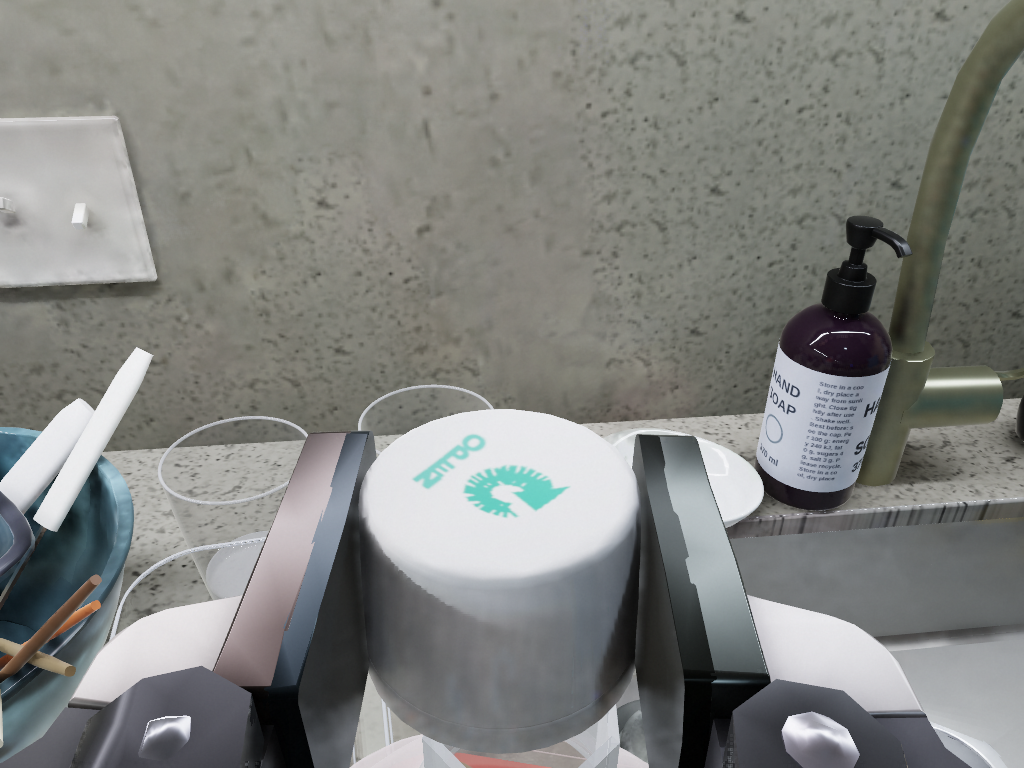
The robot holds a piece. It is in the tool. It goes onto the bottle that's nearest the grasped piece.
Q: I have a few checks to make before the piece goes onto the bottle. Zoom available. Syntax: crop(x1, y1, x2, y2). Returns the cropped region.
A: crop(190, 278, 680, 768)
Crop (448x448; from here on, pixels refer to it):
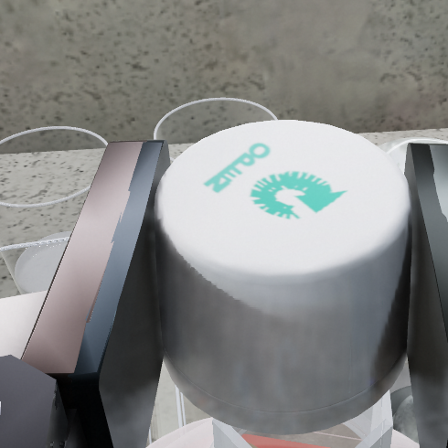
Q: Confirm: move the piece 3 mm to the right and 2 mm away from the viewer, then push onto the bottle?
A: Yes. It's already straight, so go ahead.
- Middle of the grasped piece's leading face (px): [285, 324]
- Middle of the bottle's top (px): [303, 391]
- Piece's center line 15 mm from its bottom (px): [283, 238]
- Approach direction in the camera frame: [-0.01, 0.85, 0.52]
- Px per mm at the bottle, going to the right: 6.9
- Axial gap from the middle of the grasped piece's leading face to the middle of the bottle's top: 16 mm
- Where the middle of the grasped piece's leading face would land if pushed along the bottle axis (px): [284, 403]
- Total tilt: 0.9°
